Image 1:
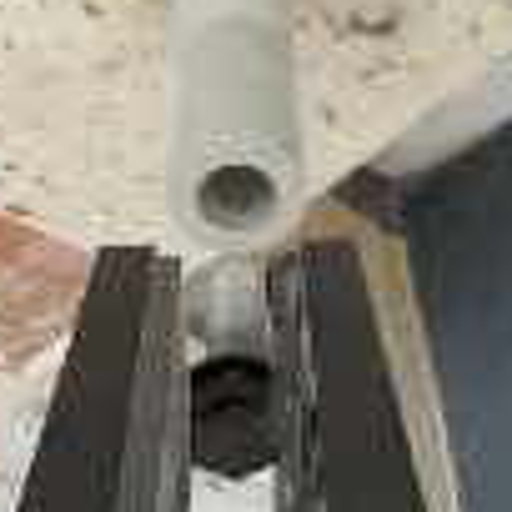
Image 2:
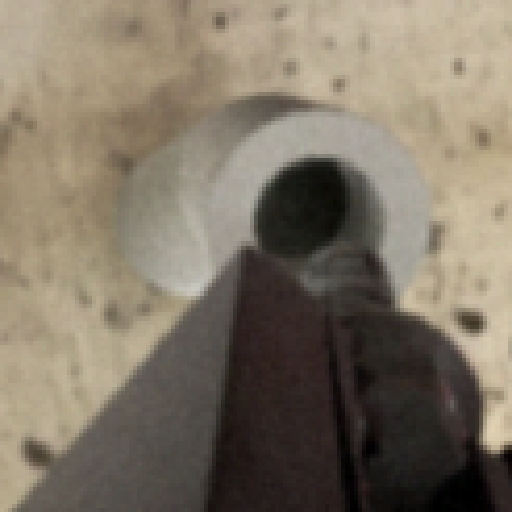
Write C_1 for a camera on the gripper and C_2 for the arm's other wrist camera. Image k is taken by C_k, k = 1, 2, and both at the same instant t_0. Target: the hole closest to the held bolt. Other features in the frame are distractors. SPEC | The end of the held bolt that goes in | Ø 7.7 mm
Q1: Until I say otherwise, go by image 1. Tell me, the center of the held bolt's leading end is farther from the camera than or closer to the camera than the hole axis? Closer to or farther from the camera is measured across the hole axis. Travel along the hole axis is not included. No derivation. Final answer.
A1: closer

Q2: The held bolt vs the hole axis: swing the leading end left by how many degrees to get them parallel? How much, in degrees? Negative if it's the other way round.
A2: 0.5

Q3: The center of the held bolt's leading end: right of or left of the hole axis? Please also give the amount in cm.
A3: left, 0.03 cm

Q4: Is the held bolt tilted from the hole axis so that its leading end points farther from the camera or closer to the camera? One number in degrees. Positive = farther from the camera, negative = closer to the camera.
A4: 10.4

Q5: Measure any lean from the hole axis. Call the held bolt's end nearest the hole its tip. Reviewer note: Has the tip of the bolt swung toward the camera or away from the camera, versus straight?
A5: The tip has swung 10.4° away from the camera.
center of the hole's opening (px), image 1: [237, 198]
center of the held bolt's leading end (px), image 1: [236, 283]
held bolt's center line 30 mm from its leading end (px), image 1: [234, 405]
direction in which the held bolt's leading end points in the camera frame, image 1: [0.00, -0.38, 0.93]
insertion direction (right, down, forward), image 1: [-0.01, -0.54, 0.84]
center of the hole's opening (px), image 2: [320, 222]
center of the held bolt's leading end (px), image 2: [344, 284]
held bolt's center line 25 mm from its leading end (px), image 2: [363, 387]
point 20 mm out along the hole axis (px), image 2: [353, 248]
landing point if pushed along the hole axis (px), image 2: [303, 246]
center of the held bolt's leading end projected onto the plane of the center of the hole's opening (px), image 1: [235, 184]

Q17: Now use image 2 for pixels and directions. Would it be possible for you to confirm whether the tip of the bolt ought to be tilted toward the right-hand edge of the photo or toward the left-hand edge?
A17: It ought to be tilted toward the left-hand edge.

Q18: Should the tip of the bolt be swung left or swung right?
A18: It should be swung left.

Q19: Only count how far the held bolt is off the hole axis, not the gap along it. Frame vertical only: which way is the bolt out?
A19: Toward the bottom

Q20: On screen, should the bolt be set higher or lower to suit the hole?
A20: higher
